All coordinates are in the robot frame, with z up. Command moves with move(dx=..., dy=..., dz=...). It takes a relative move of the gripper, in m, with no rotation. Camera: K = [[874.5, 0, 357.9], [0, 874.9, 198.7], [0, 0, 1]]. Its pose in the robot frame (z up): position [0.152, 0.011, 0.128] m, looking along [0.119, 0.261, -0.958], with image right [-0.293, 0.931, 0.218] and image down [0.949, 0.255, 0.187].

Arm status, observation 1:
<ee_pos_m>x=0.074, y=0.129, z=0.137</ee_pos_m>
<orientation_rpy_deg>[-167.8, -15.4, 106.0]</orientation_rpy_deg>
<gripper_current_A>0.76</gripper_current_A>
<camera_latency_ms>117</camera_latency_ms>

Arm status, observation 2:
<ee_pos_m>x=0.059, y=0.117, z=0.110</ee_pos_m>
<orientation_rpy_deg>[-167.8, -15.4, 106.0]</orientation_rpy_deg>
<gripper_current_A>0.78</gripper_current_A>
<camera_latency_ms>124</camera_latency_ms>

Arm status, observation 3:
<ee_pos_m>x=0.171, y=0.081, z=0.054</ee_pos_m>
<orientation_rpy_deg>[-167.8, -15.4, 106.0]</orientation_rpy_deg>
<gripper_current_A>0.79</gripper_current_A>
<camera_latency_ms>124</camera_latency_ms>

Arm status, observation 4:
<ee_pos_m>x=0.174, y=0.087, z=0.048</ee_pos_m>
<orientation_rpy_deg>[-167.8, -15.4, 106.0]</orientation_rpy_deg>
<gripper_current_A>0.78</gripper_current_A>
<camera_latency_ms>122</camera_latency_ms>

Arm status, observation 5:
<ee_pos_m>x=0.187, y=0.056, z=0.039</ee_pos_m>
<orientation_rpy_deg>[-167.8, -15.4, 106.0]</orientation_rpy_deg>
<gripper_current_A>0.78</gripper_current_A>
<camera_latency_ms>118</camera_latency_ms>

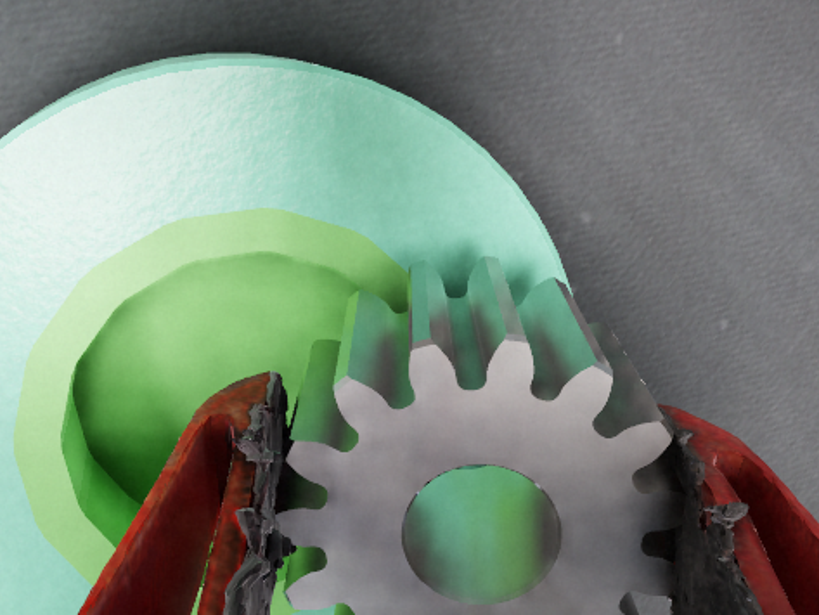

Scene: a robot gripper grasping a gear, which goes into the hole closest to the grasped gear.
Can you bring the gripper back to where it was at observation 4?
move(dx=-0.013, dy=0.031, dz=0.009)
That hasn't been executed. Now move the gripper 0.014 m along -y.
move(dx=0.000, dy=-0.014, dz=0.000)
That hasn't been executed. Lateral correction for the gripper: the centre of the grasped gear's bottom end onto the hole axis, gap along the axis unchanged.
move(dx=0.010, dy=-0.025, dz=0.000)
